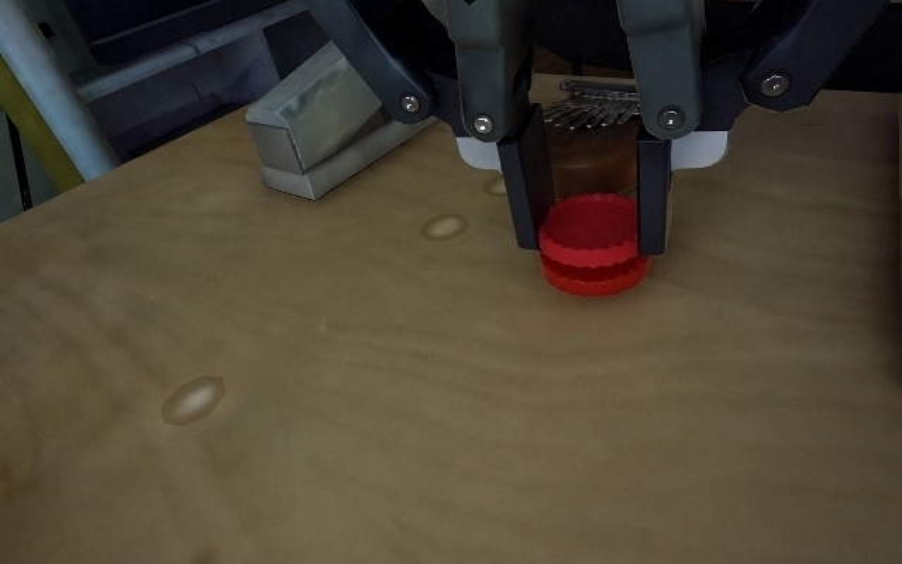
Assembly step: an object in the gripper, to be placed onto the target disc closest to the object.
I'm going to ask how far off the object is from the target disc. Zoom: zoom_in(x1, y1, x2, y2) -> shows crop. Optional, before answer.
zoom_in(480, 110, 690, 320)
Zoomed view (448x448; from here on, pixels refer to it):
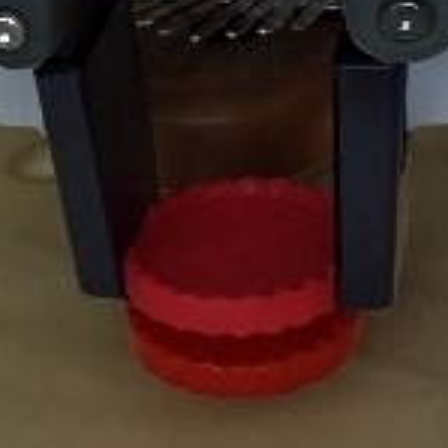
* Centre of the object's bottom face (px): [240, 270]
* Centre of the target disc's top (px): [240, 294]
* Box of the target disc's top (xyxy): [127, 232, 361, 365]
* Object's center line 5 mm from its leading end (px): [238, 239]
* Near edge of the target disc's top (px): [243, 366]
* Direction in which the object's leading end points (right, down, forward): [0.19, 0.79, 0.58]
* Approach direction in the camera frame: [0.19, 0.78, 0.60]
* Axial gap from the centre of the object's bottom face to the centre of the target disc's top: 4.2 mm
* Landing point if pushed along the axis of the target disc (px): [241, 296]
